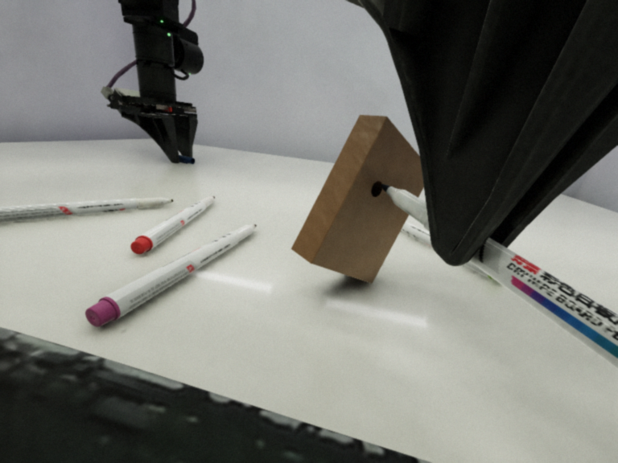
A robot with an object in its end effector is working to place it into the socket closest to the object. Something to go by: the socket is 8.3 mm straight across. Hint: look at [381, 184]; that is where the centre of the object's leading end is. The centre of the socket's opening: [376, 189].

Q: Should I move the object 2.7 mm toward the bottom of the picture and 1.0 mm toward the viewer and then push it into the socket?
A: Not yet. Swing the object's rear end 12° toward the top of the picture and 8° away from the viewer, pivoting on its leading end. Then make that move, and push it straight in.
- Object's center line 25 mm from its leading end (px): [415, 207]
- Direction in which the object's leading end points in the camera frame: [-0.40, -0.52, 0.75]
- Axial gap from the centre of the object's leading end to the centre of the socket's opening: 1.1 mm
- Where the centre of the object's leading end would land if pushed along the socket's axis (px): [379, 184]
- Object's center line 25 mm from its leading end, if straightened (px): [425, 197]
